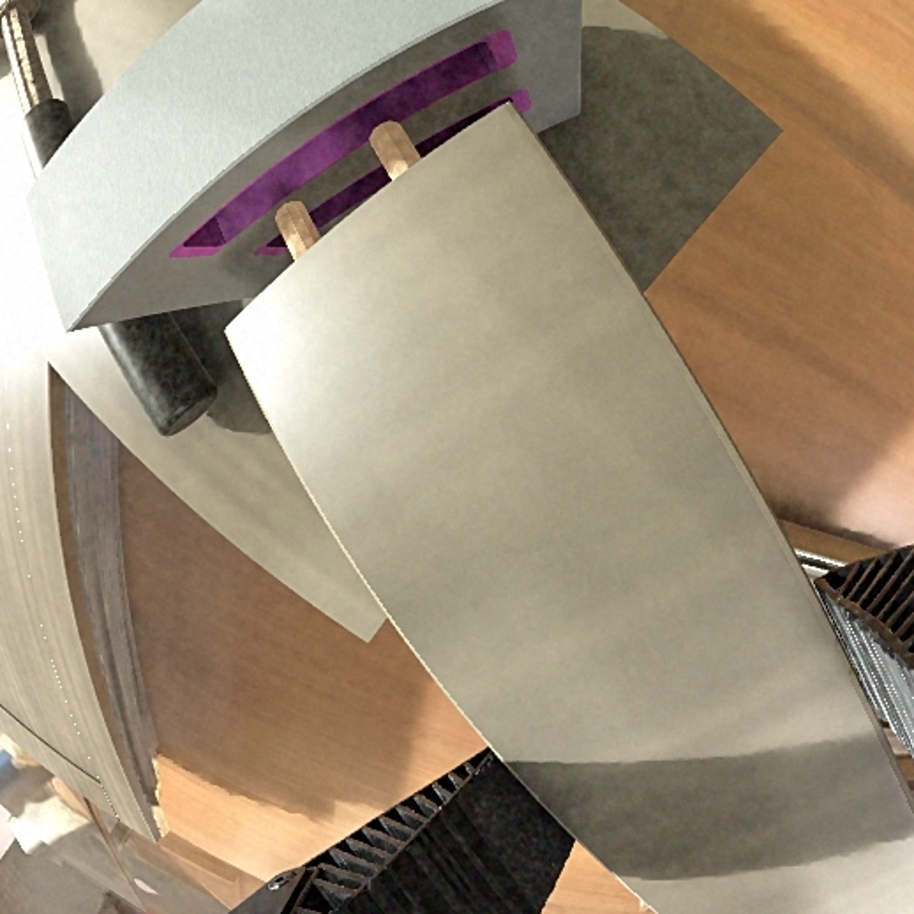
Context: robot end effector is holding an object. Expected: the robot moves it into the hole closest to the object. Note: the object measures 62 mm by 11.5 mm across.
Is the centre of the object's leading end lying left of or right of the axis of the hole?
Left
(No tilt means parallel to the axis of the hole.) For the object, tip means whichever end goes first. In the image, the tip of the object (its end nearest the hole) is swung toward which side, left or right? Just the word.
left
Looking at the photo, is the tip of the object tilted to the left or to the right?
To the left.
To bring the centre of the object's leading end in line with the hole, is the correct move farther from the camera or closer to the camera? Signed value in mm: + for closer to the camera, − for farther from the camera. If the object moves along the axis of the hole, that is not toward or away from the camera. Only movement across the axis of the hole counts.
0.4
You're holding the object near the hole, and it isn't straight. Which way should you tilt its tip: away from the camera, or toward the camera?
toward
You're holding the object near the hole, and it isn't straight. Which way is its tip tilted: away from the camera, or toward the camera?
away
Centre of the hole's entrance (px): [329, 148]
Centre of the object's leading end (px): [333, 170]
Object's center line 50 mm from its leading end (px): [474, 412]
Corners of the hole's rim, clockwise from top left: [179, 246], [487, 38], [499, 68], [222, 246]
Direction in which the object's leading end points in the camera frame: [-0.53, -0.85, -0.08]
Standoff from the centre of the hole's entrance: 4.2 mm
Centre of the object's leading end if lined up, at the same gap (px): [338, 167]
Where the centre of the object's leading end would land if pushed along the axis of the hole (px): [325, 151]
